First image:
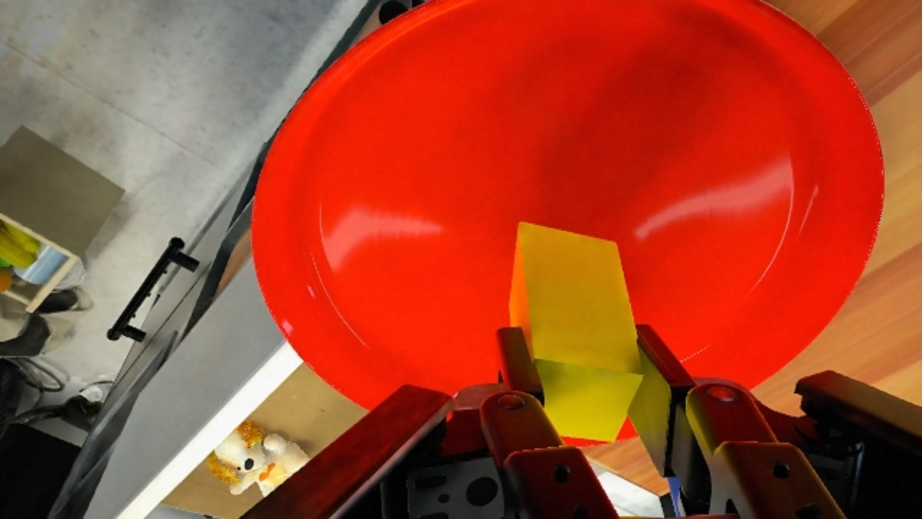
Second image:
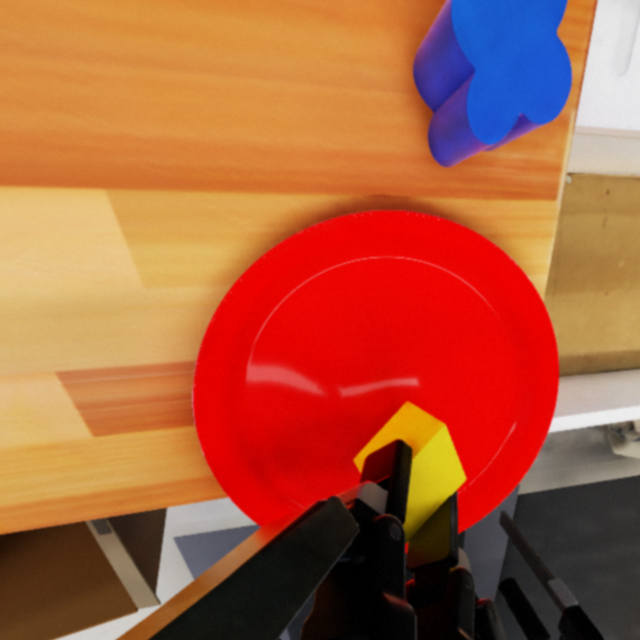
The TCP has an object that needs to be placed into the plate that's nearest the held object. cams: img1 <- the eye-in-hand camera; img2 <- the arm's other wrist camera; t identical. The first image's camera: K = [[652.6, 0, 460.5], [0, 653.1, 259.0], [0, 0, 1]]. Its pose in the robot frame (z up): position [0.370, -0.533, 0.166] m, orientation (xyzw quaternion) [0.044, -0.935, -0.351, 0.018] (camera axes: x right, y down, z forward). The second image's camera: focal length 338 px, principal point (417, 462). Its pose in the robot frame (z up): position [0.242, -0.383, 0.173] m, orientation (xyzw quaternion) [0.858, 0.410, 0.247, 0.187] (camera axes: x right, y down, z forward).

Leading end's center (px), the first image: (559, 275)
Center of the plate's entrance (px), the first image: (558, 281)
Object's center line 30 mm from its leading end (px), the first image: (573, 369)
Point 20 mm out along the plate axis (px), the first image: (566, 330)
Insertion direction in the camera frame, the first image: [0.00, -0.66, 0.75]
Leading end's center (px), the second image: (391, 453)
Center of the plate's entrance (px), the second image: (400, 431)
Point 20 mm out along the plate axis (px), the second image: (410, 450)
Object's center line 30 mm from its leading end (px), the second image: (414, 478)
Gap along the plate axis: 8 mm
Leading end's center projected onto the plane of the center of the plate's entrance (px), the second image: (388, 445)
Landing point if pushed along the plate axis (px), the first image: (556, 257)
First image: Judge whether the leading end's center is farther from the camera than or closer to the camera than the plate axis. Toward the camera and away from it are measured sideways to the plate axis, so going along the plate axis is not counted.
Closer
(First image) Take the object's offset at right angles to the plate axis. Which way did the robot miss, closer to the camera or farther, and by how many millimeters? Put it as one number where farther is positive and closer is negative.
-10 mm
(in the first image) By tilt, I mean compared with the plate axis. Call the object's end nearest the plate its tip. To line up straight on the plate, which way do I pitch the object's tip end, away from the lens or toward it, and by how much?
Away from the lens, 11°
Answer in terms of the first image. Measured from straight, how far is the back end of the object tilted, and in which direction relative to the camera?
11°, away from the camera
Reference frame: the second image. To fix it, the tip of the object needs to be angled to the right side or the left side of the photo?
It needs to be angled to the right side.
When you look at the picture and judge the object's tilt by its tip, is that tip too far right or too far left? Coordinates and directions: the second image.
The tip is too far left.
